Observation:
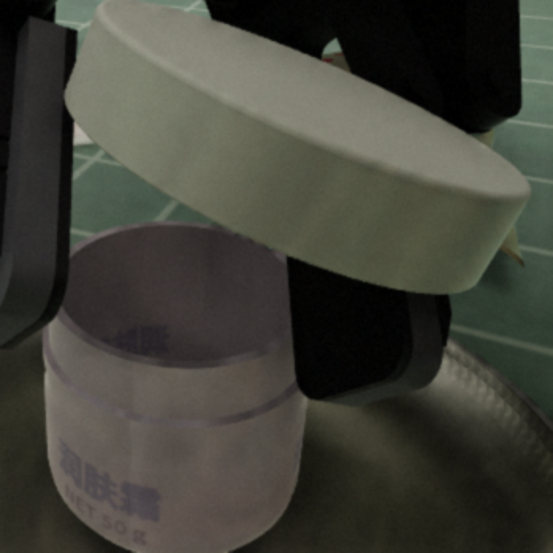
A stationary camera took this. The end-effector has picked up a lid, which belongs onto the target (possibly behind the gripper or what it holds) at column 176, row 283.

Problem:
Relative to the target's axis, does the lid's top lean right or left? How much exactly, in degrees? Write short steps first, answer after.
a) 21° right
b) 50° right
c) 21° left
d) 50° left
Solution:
Lower end at [265, 169]
10 mm back along its center line: [301, 95]
If it were straight, that would be at [271, 92]
The difference has a component of 31.3 px right
At about 8.78 px/mm, that's 31.3 / 8.78 = 3.6 mm
Its top leans asin(3.6 / 10) = 21° that way, so its lower end points left
=> a
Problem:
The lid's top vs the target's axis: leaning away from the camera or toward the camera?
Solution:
away
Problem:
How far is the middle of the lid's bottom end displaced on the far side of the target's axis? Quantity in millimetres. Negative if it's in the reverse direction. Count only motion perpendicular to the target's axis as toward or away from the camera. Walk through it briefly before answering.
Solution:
Lower end at [265, 169], target at [176, 283]
Gap along the axis ≈ 37.1 mm
Pushed straight on, it lands at [246, 402]
Its miss has a component of 111.8 px toward the camera
Scale that way ≈ 3.91 px/mm
Offset = 111.8 / 3.91 = 28.6 mm
=> -28.6
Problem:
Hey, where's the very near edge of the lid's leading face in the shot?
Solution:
[291, 257]
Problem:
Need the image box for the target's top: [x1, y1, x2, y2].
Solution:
[46, 218, 312, 368]
